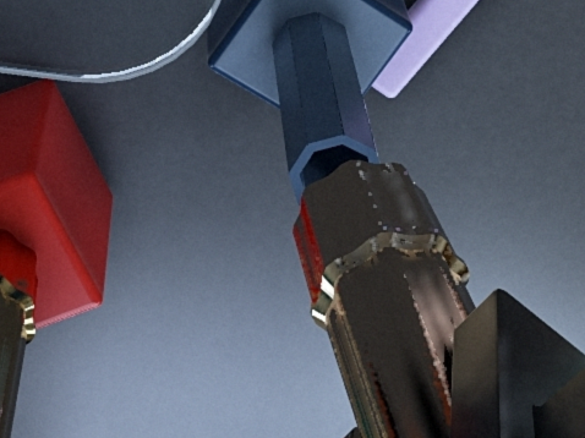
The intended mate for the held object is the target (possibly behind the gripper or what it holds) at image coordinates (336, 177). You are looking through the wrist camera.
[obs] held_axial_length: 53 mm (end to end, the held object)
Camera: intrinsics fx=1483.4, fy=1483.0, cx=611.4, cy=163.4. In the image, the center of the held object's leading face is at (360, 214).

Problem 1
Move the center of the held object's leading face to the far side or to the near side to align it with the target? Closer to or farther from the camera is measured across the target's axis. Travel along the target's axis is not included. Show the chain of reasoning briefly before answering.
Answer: Leading end at (360, 214), target at (336, 177)
Gap along the axis ≈ 26.6 mm
Pushed straight on, it lands at (341, 125)
Its miss has a component of 50.6 px to the near side
Scale that way ≈ 6.4 px/mm
Offset = 50.6 / 6.4 = 7.9 mm
Answer: Far side
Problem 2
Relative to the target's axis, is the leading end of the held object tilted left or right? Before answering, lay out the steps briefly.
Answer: Leading end at (360, 214)
30 mm back along its center line: (423, 374)
If it were straight, that would be at (388, 346)
The difference has a component of 29.3 px right
At about 9.43 px/mm, that's 29.3 / 9.43 = 3.1 mm
Its rear end leans asin(3.1 / 30) = 6° that way, so its leading end points left
Answer: Left
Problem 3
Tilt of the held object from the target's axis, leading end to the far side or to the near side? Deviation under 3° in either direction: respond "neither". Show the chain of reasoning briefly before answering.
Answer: If it were straight, the held object would be seen about 29° from end-on
It's seen about 38° from end-on
Its rear end leans 38 - 29 = 9° to the far side, so its leading end points to the near side
Answer: Near side
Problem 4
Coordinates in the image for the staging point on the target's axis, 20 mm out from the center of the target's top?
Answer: (350, 246)
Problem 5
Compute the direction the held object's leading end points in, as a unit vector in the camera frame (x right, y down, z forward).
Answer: [-0.36, -0.55, 0.75]
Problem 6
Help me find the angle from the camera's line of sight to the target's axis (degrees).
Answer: 27
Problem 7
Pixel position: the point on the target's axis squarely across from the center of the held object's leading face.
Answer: (354, 272)
